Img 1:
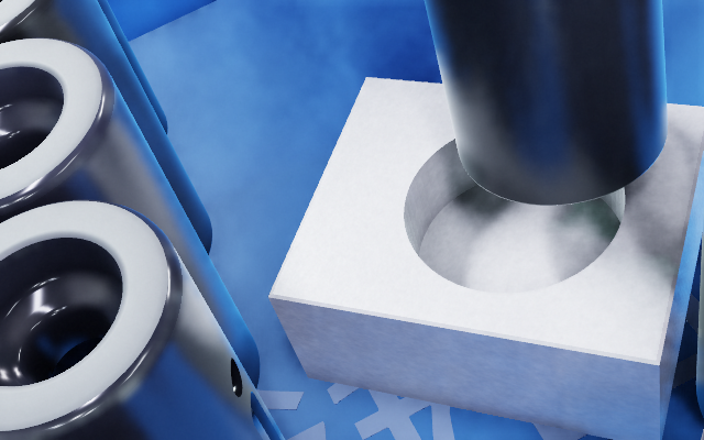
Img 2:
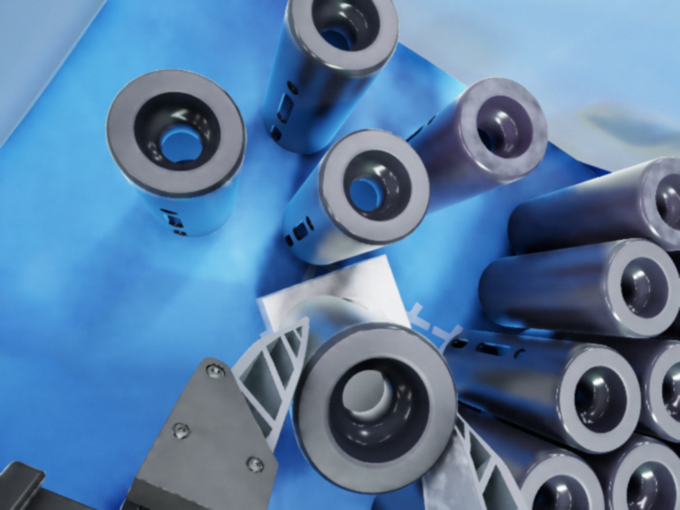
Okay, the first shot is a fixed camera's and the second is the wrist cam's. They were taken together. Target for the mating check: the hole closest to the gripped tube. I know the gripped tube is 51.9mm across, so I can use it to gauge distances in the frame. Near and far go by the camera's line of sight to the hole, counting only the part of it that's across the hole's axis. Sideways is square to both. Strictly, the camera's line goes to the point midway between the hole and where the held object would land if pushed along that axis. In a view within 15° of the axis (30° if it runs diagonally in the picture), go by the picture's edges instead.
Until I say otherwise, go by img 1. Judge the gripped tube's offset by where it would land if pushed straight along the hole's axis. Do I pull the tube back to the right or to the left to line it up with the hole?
left
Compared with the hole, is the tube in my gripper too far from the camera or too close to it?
It's too far from the camera.
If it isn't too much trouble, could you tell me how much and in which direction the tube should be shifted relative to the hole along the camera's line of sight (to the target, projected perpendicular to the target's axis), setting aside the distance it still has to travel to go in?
12.5 mm toward the camera
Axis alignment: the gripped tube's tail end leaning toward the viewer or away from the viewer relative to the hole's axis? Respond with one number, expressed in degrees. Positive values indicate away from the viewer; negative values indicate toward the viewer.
+7
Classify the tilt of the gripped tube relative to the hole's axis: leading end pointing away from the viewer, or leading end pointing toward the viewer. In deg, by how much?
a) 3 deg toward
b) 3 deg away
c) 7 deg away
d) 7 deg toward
d
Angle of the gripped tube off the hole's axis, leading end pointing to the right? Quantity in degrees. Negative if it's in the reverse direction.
+1
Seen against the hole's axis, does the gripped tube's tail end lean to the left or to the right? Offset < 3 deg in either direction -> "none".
none
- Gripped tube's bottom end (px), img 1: [560, 135]
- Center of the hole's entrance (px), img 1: [511, 202]
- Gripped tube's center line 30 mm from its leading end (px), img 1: [547, 38]
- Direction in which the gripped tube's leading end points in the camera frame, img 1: [0.23, 0.70, 0.68]
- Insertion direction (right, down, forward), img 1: [0.22, 0.61, 0.76]
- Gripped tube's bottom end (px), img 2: [323, 342]
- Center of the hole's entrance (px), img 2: [351, 346]
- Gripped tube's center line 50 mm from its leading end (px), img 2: [340, 363]
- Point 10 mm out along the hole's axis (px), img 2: [356, 347]
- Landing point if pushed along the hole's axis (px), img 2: [319, 341]
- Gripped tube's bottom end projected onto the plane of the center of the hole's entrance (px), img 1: [563, 157]
